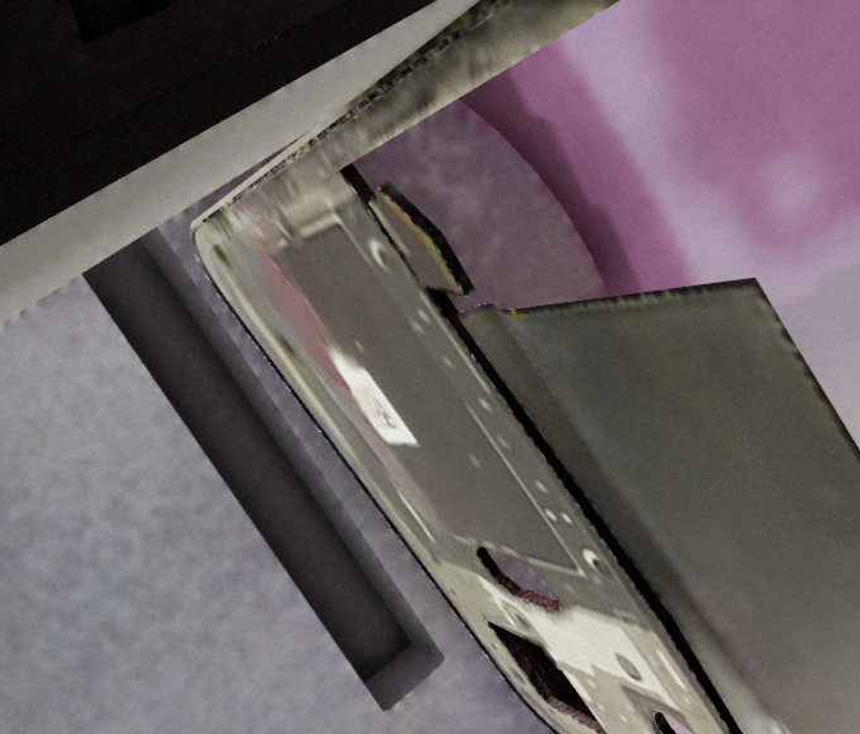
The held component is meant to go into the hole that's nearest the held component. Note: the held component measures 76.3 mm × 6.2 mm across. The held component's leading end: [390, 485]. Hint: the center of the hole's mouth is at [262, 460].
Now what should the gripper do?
Twist the held component 4° clockwise, as seen from its rear end. Move the held component 9 mm to the near side. Then guide it straight in.
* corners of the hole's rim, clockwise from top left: [52, 231], [130, 187], [446, 660], [384, 714]
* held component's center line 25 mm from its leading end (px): [486, 507]
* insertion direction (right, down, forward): [-0.40, 0.06, 0.91]
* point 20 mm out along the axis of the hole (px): [302, 464]
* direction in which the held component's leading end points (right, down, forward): [-0.42, 0.02, 0.91]
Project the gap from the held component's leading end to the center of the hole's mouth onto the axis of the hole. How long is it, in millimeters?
Can't tell exactly from nearly end-on: probably 21 to 36 mm. A side view would settle it.
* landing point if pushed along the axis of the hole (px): [322, 476]
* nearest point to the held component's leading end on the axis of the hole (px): [319, 466]
